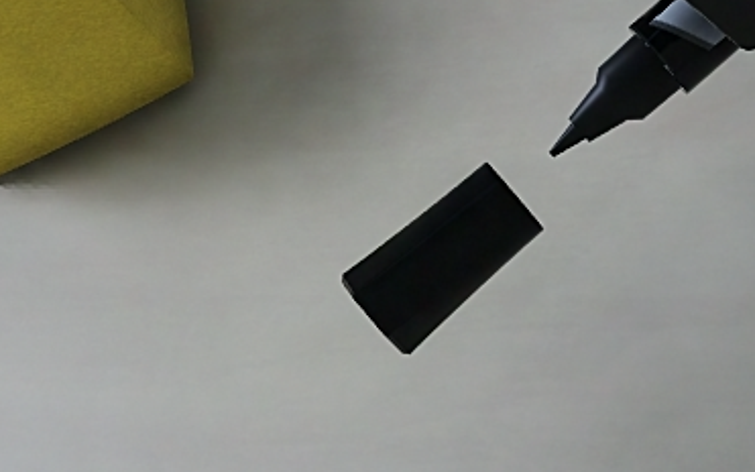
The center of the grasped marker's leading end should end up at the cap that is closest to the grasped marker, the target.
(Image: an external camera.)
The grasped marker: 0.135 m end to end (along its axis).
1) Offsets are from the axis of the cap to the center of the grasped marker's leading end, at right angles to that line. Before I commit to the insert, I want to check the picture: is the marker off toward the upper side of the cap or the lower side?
It's off toward the upper side in the picture.
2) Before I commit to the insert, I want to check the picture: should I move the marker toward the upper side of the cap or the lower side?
Move it toward the lower side in the picture.
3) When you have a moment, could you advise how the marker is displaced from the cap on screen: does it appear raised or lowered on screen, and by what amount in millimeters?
Raised, 1.2 mm
